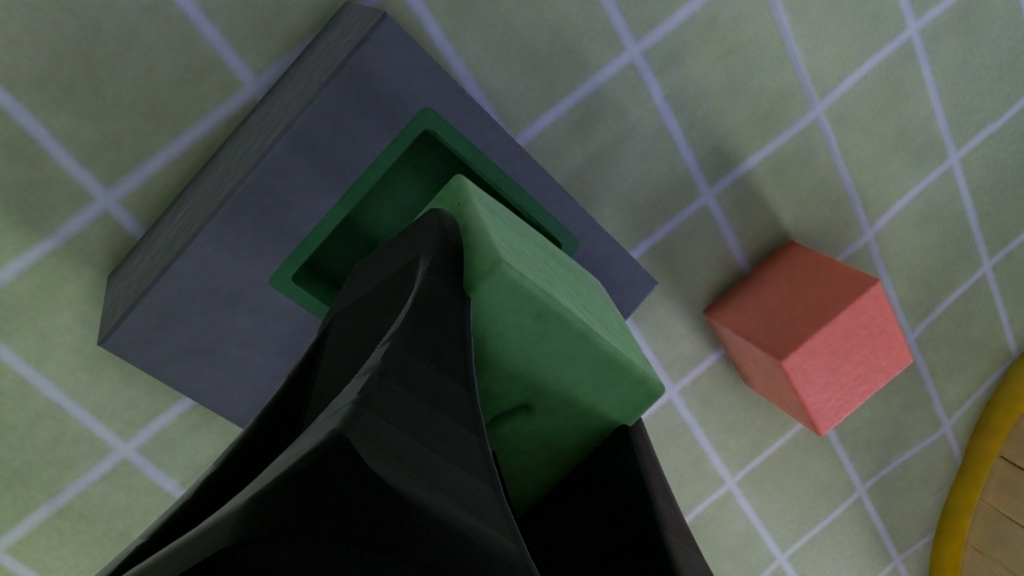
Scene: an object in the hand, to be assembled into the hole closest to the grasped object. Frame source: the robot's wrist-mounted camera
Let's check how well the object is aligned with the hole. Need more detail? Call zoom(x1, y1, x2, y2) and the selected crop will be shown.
zoom(120, 36, 660, 576)
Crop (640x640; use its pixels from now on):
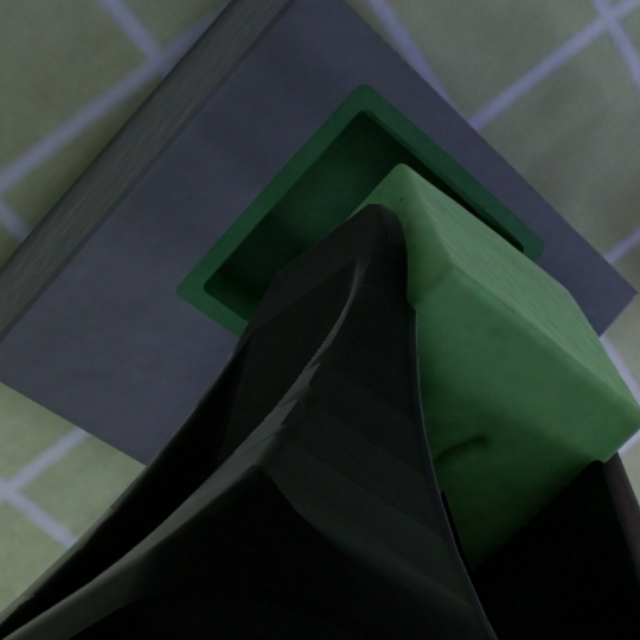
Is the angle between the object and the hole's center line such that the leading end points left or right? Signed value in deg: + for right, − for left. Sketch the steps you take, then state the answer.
Leading end at [413, 313]
30 mm back along its center line: [457, 422]
If it were straight, that would be at [492, 402]
The difference has a component of 34.3 px left
At about 7.74 px/mm, that's 34.3 / 7.74 = 4.4 mm
Its back end leans asin(4.4 / 30) = 8° that way, so its leading end points right
Final answer: 8
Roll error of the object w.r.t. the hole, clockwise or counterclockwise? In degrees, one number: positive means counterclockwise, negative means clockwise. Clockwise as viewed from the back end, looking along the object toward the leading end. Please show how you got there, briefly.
Across its leading end, its midline runs from [336, 395] to [492, 227]
Matched to the hole, that would run from [332, 392] to [496, 230]
So it's rolled about 3° counterclockwise
Final answer: 3
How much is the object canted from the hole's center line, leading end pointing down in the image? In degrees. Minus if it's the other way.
-4
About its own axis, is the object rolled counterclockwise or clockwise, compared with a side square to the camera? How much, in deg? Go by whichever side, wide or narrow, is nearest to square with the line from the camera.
28° counterclockwise
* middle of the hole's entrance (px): [373, 267]
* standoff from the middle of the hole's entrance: 21.8 mm
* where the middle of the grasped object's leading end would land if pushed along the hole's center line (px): [371, 266]
